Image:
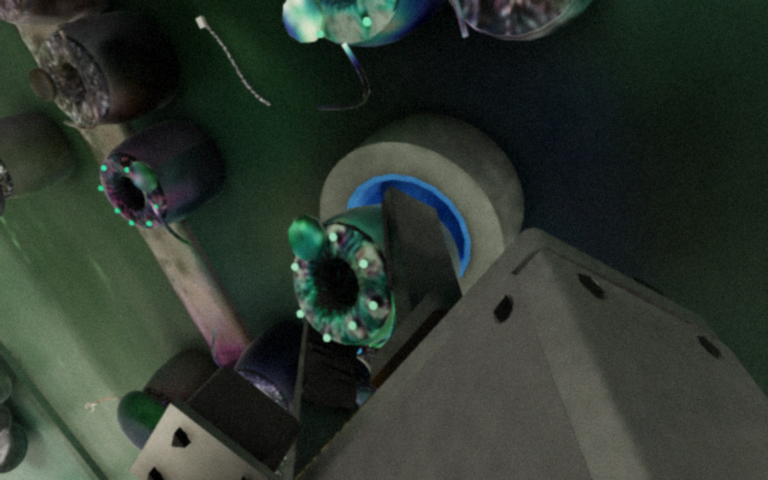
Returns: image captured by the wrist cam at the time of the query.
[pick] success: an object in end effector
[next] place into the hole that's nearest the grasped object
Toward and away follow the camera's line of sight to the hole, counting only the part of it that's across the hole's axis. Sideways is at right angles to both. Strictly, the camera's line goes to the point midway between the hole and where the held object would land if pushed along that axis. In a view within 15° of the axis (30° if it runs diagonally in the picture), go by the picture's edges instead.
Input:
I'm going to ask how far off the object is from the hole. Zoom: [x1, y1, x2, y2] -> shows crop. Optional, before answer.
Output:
[300, 140, 600, 440]
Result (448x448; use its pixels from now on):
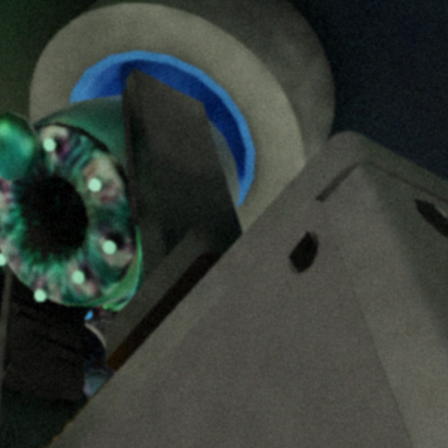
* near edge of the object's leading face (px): [217, 123]
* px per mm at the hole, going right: 3.5
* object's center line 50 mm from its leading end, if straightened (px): [78, 295]
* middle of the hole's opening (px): [156, 145]
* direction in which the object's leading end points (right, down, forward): [0.57, -0.13, 0.81]
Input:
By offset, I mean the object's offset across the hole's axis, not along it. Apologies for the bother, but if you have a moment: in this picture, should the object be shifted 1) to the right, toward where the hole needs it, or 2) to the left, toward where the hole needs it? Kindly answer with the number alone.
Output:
2
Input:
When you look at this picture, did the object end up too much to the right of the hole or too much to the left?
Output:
right
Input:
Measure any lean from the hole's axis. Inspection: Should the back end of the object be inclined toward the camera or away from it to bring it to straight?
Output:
The back end should be inclined 11° away from the camera.
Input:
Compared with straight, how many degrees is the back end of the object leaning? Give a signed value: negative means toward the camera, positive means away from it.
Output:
-11°
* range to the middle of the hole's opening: 23.0 cm
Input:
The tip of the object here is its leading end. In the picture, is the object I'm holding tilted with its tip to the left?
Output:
No
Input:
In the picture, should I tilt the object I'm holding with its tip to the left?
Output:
Yes
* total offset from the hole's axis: 8 mm
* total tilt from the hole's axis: 22 deg
